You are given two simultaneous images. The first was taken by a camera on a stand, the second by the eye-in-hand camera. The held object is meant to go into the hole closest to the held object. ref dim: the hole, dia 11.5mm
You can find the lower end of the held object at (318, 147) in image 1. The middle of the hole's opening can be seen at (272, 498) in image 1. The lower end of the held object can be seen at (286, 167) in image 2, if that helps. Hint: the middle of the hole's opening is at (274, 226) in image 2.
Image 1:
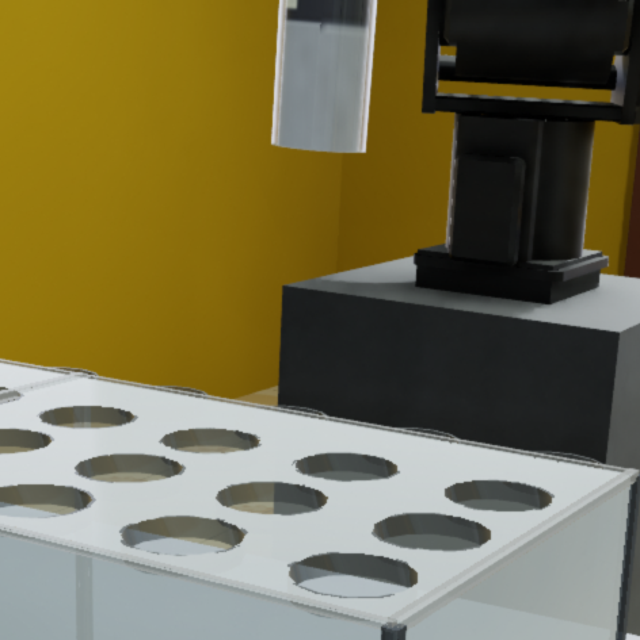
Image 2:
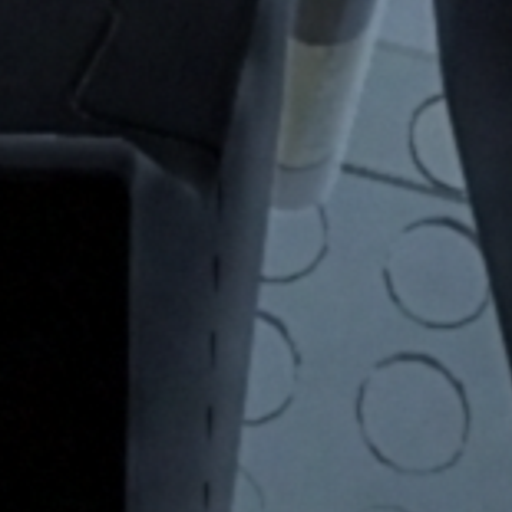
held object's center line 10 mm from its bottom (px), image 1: (325, 44)
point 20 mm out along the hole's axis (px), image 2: (290, 171)
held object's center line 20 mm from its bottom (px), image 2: (301, 92)
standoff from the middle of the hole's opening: 3.59 cm
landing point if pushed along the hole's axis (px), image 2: (259, 268)
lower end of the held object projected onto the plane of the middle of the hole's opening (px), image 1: (302, 489)
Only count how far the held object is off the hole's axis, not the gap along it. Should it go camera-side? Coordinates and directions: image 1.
Yes.
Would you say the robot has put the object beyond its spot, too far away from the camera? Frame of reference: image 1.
Yes
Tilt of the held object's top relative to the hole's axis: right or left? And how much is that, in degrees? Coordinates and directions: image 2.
left, 1.3 degrees
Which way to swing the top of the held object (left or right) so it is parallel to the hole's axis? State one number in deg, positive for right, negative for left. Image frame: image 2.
1.3
